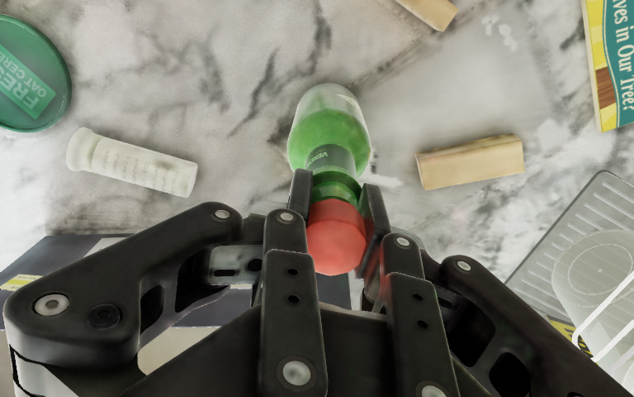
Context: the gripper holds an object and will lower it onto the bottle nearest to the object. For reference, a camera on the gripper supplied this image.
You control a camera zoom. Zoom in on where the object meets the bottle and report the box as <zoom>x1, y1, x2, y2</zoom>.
<zoom>280, 170, 380, 270</zoom>
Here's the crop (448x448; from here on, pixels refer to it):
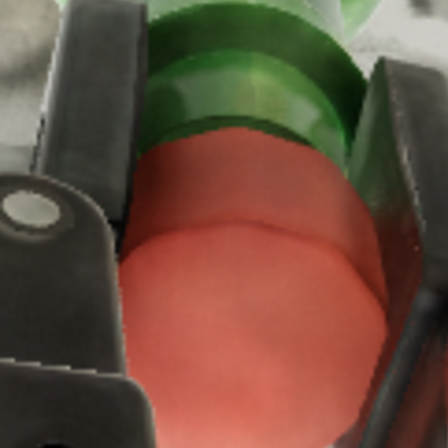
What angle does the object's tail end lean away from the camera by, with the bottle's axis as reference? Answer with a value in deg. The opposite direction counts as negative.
2.0
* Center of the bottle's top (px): [229, 225]
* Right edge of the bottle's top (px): [351, 224]
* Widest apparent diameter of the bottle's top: 240 px
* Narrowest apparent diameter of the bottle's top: 213 px
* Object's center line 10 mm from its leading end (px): [235, 321]
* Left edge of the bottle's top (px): [107, 226]
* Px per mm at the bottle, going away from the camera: 10.6
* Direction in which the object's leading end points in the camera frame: [0.01, -0.45, 0.89]
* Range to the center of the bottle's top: 15.5 cm
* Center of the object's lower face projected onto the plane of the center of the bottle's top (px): [231, 229]
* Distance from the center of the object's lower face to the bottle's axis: 0.5 mm
